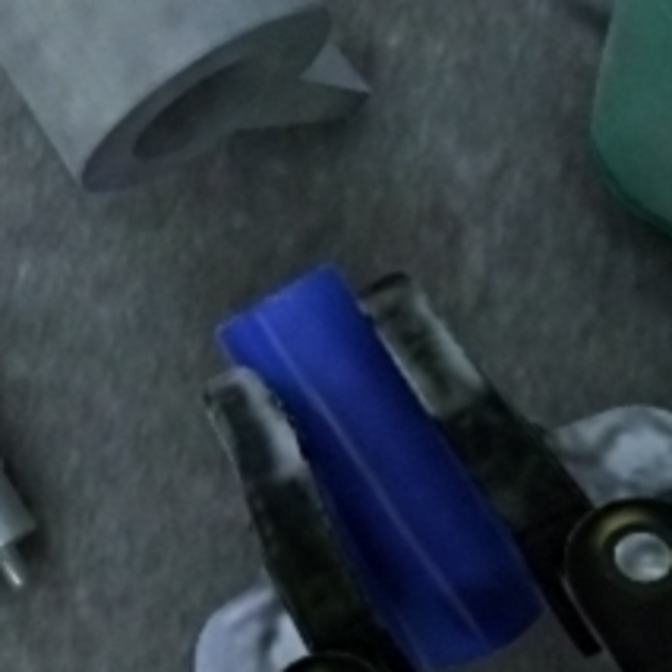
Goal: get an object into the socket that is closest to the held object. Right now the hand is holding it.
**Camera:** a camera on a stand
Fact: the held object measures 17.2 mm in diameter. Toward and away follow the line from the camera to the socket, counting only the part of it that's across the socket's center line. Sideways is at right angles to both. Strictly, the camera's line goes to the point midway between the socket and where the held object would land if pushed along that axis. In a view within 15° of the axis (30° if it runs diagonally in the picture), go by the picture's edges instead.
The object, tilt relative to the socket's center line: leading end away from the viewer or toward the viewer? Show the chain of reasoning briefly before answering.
If it were straight, the object would be seen about 84° from end-on
It's seen about 90° from end-on
Its back end leans 90 - 84 = 6° away from the viewer, so its leading end points toward the viewer
Answer: Toward

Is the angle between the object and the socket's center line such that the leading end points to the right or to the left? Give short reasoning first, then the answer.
Leading end at (271, 296)
30 mm back along its center line: (413, 520)
If it were straight, that would be at (423, 520)
The difference has a component of 9.0 px to the left
At about 8.85 px/mm, that's 9.0 / 8.85 = 1.0 mm
Its back end leans asin(1.0 / 30) = 2° that way, so its leading end points to the right
Answer: Right
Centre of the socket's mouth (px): (206, 107)
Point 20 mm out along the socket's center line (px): (299, 239)
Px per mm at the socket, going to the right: 8.1
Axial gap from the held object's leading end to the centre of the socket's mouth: 23.5 mm
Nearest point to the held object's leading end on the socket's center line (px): (316, 264)
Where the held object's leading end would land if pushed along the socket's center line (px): (166, 141)
